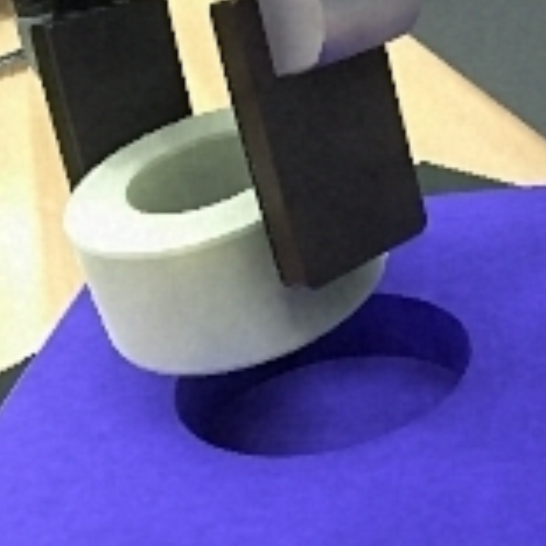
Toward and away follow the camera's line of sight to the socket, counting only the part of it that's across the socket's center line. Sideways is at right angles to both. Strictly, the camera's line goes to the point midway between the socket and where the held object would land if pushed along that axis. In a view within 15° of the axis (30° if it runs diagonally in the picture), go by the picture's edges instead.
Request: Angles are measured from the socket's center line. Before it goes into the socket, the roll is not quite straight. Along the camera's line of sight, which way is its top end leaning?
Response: Toward the camera
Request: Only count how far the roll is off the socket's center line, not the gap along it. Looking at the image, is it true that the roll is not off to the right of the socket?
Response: Yes
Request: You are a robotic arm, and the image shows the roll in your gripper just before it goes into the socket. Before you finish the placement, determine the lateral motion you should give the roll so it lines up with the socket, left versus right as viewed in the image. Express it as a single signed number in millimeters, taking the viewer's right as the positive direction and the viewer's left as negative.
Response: +8 mm
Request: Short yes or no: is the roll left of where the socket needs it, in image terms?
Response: Yes
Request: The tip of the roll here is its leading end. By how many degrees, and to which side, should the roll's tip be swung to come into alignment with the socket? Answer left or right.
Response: 6 degrees, left
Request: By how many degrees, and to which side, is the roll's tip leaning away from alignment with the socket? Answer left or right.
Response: 6 degrees, right
